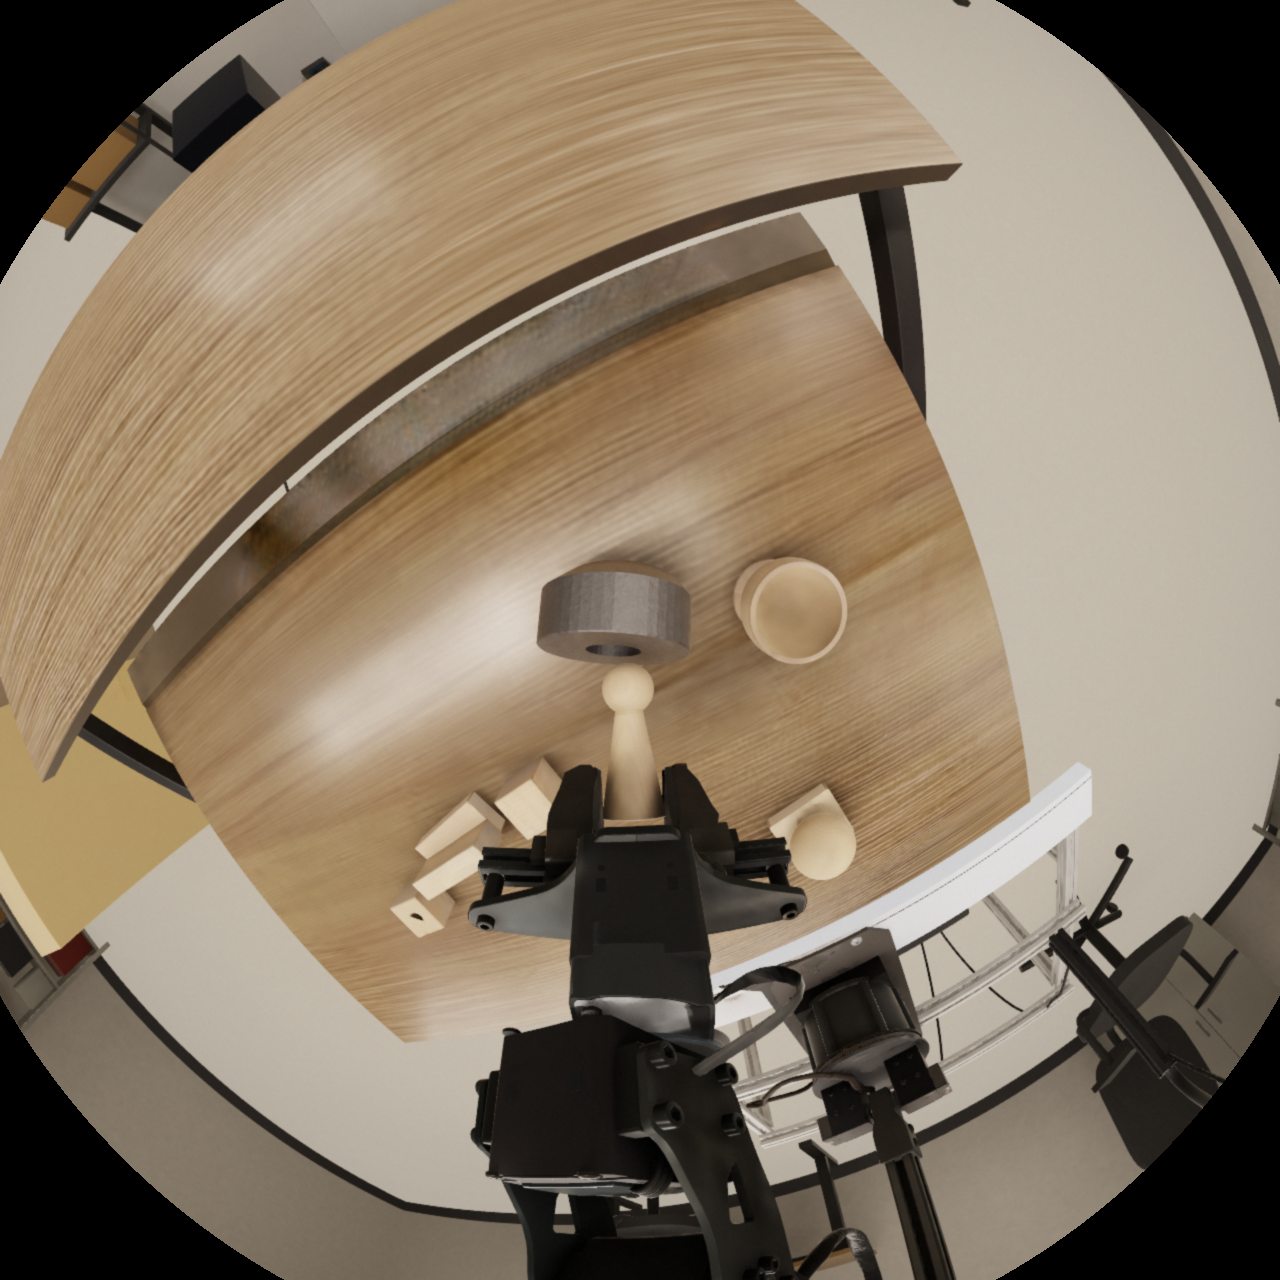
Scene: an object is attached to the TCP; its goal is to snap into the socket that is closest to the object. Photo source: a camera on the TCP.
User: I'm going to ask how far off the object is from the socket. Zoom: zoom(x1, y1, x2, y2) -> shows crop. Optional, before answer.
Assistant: zoom(520, 550, 830, 860)
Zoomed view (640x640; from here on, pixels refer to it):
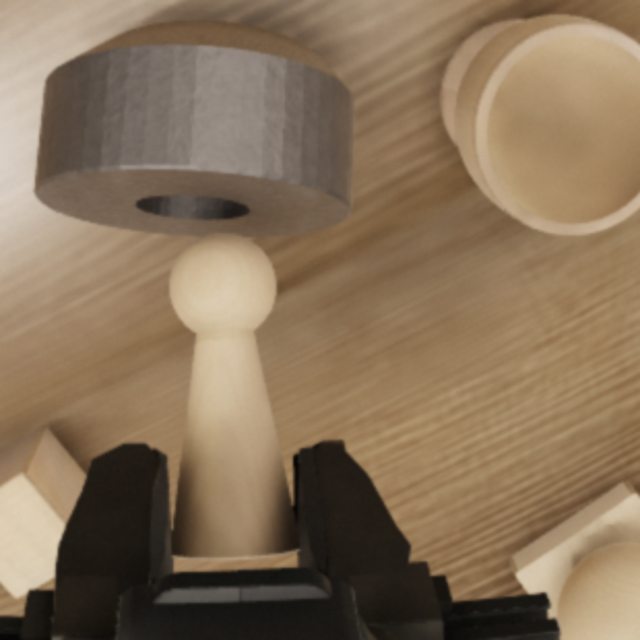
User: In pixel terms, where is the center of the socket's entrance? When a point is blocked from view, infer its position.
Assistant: [192, 208]
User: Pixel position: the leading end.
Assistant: [220, 234]
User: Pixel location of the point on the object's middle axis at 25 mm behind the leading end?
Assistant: [226, 364]
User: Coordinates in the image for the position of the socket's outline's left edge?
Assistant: [135, 204]
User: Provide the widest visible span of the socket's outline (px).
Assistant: 115
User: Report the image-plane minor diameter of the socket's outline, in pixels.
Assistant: 24
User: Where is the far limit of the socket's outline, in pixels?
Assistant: [192, 219]
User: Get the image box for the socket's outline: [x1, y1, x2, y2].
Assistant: [135, 195, 250, 219]
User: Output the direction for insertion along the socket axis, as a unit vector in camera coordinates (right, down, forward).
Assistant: [0.05, -0.97, 0.23]
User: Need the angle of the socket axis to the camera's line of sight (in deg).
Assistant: 78
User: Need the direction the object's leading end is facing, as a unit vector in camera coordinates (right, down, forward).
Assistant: [-0.05, -0.97, 0.24]
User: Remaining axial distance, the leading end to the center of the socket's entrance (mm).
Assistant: 6 mm
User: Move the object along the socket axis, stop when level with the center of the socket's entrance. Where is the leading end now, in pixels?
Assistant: [222, 203]
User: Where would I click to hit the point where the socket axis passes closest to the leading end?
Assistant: [190, 238]
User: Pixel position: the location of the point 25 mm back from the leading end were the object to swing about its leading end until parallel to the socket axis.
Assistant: [213, 364]
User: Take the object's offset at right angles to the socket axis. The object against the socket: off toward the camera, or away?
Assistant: toward the camera
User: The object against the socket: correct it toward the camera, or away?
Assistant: away
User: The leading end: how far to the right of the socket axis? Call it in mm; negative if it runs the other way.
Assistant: 6
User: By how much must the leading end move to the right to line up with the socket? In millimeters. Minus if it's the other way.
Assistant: -6
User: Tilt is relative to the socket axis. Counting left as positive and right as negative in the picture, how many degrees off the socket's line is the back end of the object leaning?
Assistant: -5°
